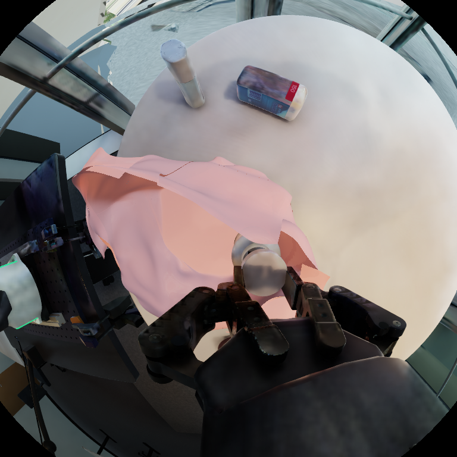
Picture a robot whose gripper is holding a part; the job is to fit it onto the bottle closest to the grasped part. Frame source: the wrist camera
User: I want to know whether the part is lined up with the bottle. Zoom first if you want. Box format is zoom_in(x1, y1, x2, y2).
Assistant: zoom_in(220, 220, 320, 320)
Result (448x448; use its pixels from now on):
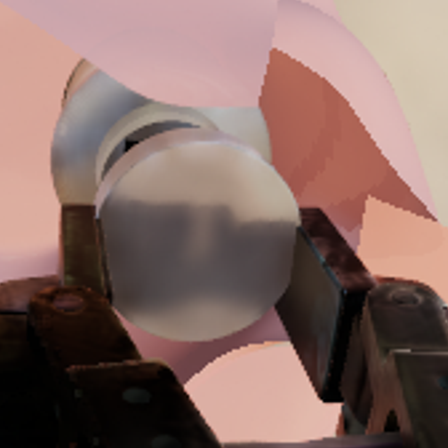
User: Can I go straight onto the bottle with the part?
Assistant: Yes. It's lined up and straight, so push it straight on.
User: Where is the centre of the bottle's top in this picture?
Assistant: (169, 188)
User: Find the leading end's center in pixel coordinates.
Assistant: (190, 225)
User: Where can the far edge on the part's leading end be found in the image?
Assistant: (218, 311)
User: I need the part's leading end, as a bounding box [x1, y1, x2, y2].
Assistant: [90, 128, 287, 316]
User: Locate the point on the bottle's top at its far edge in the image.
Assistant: (190, 251)
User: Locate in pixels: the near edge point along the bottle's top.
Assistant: (147, 123)
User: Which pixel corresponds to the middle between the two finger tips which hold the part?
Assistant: (186, 253)
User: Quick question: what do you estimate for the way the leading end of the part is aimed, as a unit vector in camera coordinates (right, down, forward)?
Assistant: [0.05, -0.11, 0.99]
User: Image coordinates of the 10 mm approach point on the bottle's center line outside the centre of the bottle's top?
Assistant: (173, 201)
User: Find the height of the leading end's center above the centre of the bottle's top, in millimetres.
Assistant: 23 mm
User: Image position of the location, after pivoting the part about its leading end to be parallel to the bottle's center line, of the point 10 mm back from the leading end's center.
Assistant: (196, 242)
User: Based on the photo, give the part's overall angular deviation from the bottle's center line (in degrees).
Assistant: 1°
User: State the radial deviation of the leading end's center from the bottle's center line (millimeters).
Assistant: 2 mm
